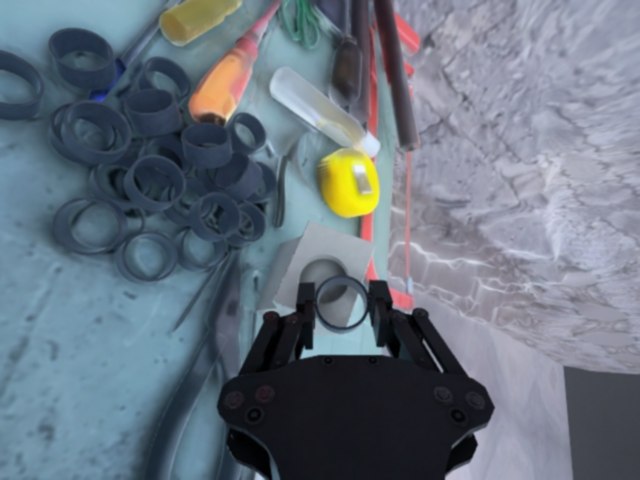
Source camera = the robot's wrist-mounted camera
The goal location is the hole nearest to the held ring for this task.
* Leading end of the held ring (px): [340, 307]
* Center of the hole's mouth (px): [323, 278]
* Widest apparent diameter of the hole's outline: 51 px
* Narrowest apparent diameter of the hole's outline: 49 px
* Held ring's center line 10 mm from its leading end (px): [341, 303]
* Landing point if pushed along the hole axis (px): [339, 310]

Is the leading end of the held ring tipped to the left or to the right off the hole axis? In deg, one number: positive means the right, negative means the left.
0

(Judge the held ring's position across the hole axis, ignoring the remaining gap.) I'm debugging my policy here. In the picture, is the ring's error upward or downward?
Downward

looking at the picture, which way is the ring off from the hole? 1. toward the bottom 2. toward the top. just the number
1
